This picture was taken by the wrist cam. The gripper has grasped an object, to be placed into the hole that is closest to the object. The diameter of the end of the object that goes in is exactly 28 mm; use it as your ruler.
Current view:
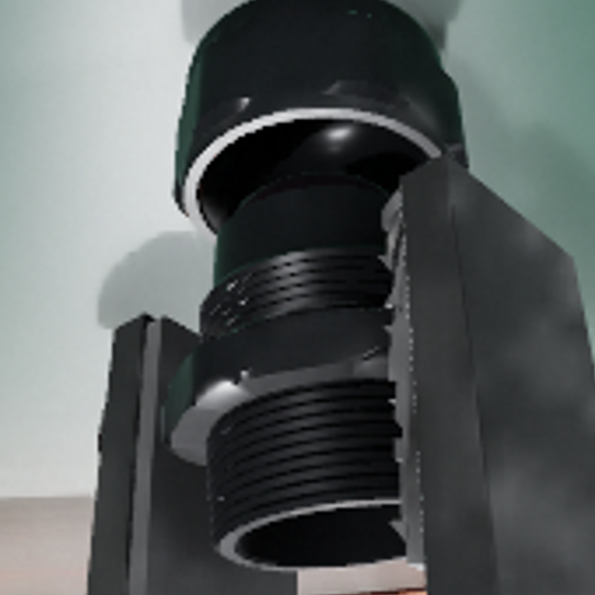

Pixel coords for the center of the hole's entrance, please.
(319, 198)
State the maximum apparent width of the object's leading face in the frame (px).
165 px
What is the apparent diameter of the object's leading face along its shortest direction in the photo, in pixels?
87 px
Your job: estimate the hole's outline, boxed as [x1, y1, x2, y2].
[199, 119, 440, 265]
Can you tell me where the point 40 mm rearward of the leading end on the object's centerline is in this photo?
(344, 494)
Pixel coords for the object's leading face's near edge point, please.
(312, 166)
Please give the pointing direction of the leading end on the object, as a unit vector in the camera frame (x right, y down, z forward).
[-0.10, -0.85, 0.51]
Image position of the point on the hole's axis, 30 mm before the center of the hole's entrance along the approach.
(327, 393)
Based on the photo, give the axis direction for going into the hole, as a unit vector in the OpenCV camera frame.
[-0.03, -0.81, 0.58]
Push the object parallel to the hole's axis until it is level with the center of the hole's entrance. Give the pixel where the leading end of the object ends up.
(313, 198)
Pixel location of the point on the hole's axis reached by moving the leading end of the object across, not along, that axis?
(320, 213)
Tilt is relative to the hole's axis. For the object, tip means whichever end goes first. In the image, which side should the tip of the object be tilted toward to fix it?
Right
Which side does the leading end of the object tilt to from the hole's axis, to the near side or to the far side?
Near side
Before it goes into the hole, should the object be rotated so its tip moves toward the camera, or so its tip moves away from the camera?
It should be rotated so its tip moves away from the camera.
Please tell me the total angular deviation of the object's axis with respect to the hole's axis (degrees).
6°
